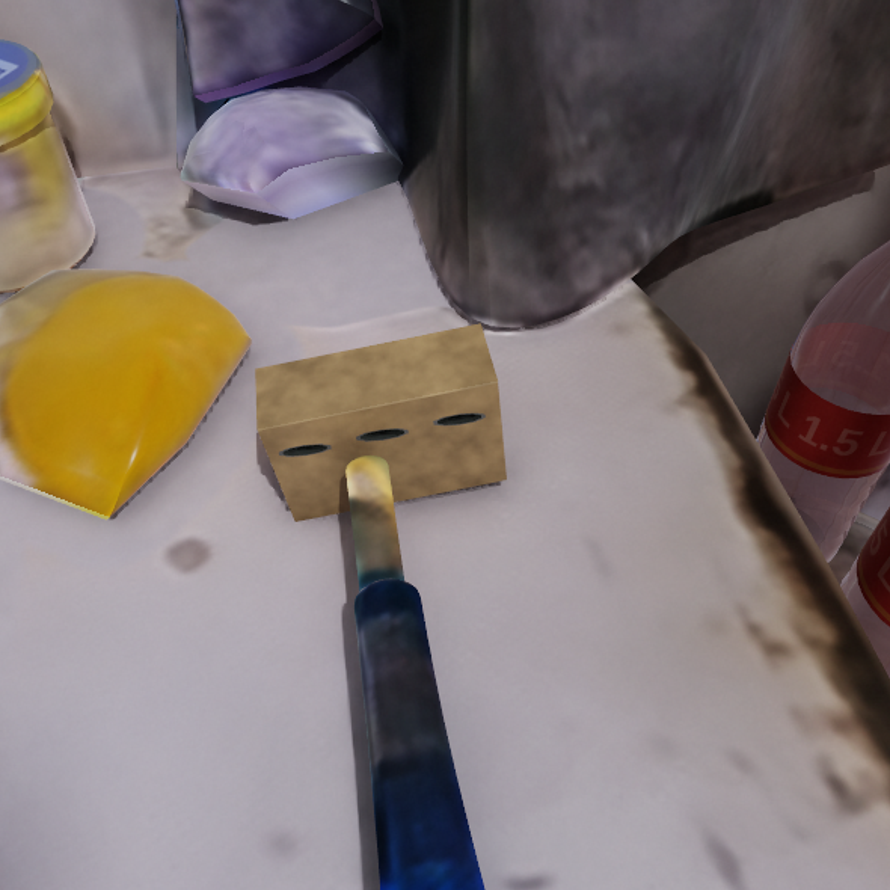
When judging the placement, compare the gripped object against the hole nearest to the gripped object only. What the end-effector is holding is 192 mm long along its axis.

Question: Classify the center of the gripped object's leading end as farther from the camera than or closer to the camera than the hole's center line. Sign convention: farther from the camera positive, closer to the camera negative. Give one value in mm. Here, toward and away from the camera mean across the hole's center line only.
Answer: 2.0
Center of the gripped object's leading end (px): (365, 456)
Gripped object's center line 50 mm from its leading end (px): (383, 593)
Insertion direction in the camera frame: [-0.14, -0.75, 0.65]

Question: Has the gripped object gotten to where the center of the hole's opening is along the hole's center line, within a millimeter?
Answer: No
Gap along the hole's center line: 6.0 mm
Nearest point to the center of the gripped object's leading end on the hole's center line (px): (384, 448)
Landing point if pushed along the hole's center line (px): (363, 442)
